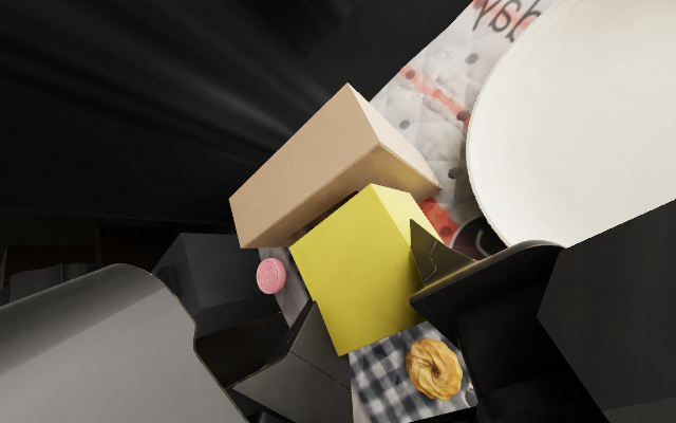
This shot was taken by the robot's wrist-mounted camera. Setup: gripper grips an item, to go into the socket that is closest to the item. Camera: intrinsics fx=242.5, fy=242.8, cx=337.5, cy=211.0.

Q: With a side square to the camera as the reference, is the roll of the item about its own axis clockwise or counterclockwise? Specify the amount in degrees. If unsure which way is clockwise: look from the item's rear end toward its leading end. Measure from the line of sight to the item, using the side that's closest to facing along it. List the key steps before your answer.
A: Across its leading end, its midline runs from (320,242) to (393,188)
Square to the camera, that would run from (311,242) to (397,193)
So it's rolled about 25° counterclockwise
So: Counterclockwise, 25°
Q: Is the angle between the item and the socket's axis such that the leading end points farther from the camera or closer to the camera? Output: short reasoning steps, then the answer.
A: If it were straight, the item would be seen about 72° from end-on
It's seen about 76° from end-on
Its rear end leans 76 - 72 = 4° farther from the camera, so its leading end points closer to the camera
So: Closer
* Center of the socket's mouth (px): (344,220)
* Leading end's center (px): (353,217)
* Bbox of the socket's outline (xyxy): [284, 190, 397, 239]
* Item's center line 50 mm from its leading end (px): (399,297)
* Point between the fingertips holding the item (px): (368,256)
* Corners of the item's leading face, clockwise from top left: (287,248), (370,182), (409,192), (344,238)
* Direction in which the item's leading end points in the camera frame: [-0.47, -0.83, 0.30]
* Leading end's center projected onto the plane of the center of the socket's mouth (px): (349,206)
